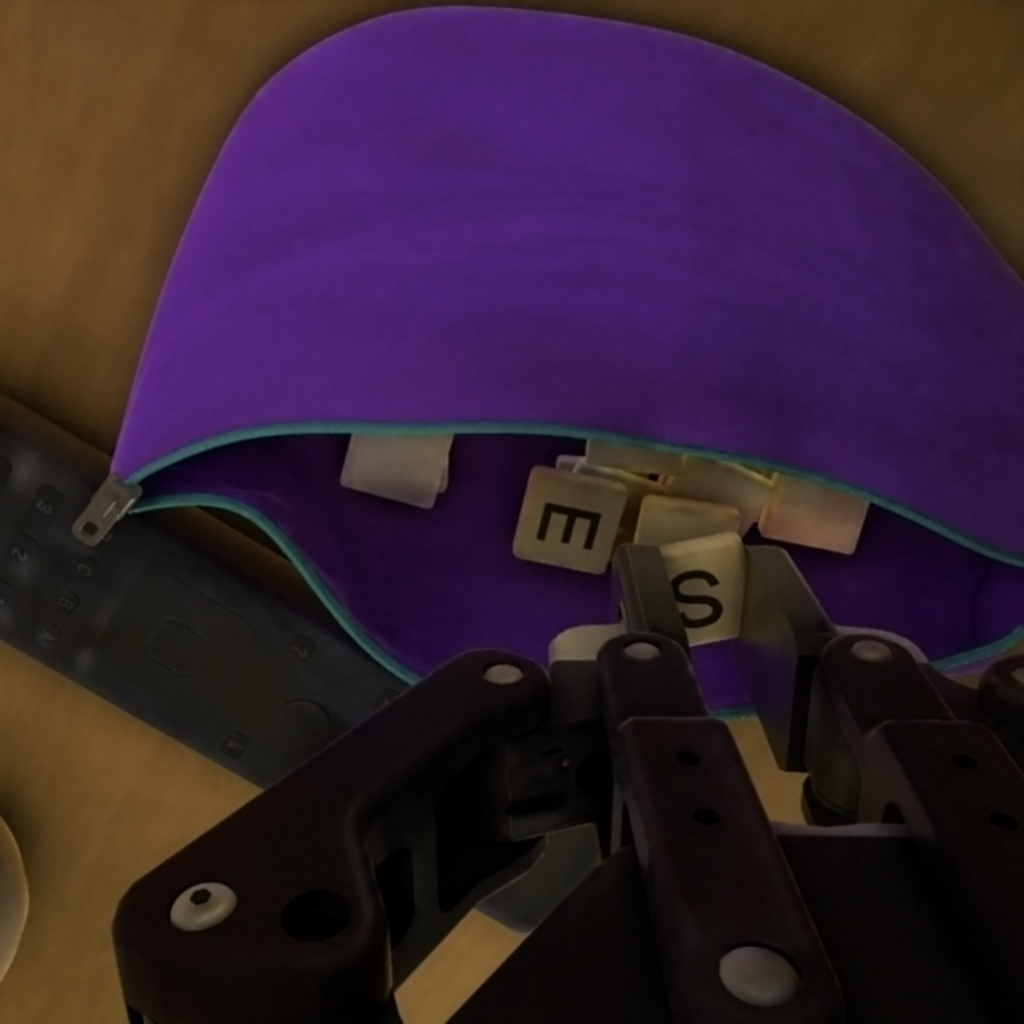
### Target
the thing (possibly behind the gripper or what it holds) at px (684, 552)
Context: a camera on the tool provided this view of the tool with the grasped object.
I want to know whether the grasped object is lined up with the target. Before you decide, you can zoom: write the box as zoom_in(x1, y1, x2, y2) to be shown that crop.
zoom_in(590, 420, 850, 680)
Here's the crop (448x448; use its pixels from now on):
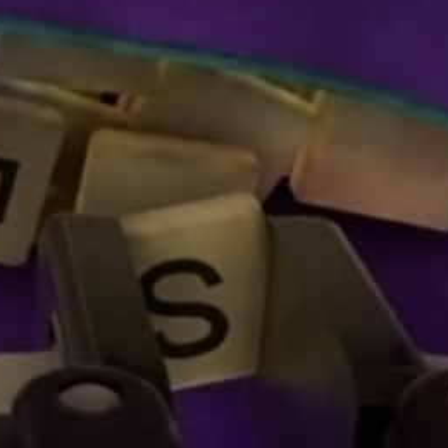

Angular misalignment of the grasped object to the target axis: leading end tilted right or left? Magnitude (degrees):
1° left

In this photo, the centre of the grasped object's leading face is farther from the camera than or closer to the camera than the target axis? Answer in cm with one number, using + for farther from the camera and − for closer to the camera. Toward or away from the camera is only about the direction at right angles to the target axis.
-0.32

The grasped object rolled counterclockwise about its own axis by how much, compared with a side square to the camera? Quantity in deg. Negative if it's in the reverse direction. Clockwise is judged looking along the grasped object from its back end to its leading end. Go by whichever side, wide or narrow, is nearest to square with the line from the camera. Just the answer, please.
-7

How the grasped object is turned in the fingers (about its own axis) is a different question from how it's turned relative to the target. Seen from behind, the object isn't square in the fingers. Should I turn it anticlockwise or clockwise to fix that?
clockwise

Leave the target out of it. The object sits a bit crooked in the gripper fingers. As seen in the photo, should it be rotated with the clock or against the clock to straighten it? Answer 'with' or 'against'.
with

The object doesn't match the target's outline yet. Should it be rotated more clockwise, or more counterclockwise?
It should be rotated more clockwise.

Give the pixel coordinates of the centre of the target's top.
(162, 228)

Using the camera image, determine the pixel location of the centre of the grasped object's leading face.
(176, 287)

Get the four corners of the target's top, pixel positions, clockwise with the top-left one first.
(95, 142), (264, 164), (225, 311), (64, 290)

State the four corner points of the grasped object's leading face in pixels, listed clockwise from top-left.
(68, 225), (254, 187), (280, 347), (101, 382)

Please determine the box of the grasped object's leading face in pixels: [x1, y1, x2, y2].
[68, 187, 280, 382]

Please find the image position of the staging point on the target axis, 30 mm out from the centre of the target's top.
(203, 373)

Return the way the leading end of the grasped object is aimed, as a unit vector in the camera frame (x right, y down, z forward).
[0.01, -0.40, 0.91]

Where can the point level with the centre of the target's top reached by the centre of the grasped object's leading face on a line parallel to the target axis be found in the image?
(152, 205)
